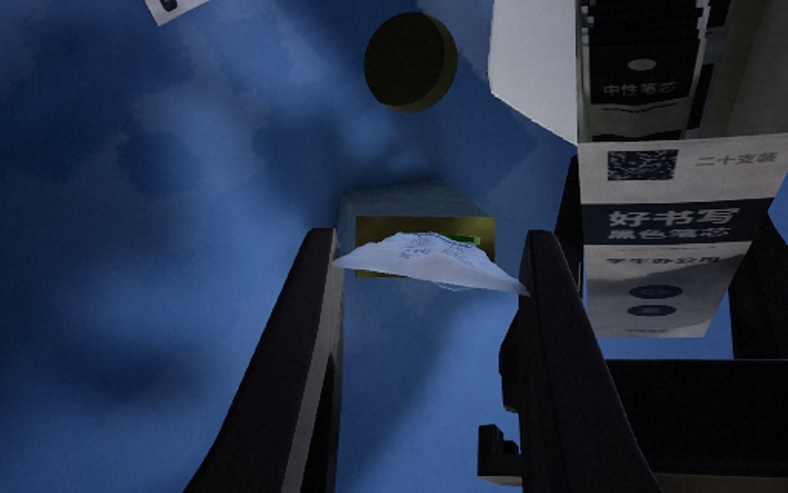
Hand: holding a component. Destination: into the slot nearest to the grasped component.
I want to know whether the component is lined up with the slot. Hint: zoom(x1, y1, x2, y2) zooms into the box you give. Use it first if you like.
zoom(340, 150, 500, 310)
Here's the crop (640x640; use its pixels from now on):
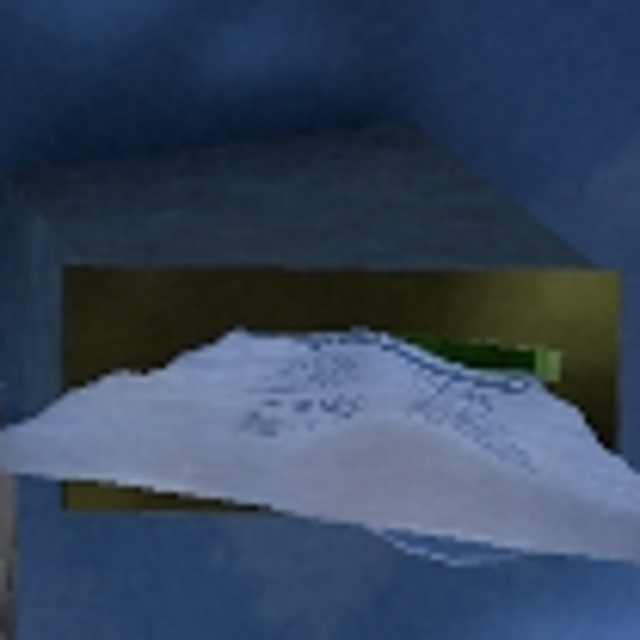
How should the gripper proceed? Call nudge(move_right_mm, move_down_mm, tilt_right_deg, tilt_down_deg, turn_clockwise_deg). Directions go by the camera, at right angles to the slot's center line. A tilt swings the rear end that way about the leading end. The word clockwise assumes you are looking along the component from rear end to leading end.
nudge(0.6, 0.4, 1, 0, 0)
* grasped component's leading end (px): (388, 356)
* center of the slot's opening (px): (392, 353)
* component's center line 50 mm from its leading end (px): (385, 376)
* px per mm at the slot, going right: 11.0
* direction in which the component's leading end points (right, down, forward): [0.06, -0.04, 1.00]
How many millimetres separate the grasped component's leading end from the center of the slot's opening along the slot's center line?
Unclear from nearly end-on: about 17 to 48 mm. A look from the side would help.
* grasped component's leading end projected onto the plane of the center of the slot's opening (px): (385, 349)
